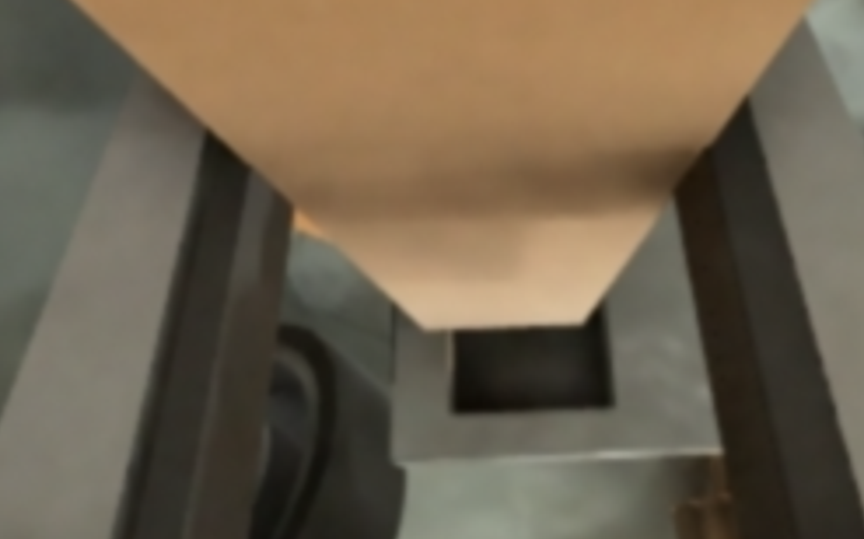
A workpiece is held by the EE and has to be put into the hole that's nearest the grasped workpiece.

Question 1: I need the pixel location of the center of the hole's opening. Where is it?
(527, 320)
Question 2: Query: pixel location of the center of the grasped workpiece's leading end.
(500, 244)
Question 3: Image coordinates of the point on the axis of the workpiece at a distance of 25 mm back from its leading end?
(498, 219)
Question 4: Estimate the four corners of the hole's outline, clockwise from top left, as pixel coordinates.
(446, 240), (600, 234), (616, 407), (448, 414)
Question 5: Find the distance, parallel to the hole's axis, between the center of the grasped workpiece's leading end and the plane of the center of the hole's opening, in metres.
Can't tell exactly from nearly end-on: probably 0.0000 to 0.0070 m. A side view would settle it.
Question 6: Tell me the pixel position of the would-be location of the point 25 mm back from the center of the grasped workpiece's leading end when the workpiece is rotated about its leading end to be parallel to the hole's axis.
(498, 206)
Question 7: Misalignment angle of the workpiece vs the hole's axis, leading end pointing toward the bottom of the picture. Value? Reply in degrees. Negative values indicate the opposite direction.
-4.4
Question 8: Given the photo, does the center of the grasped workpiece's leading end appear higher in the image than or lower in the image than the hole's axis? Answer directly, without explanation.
Higher
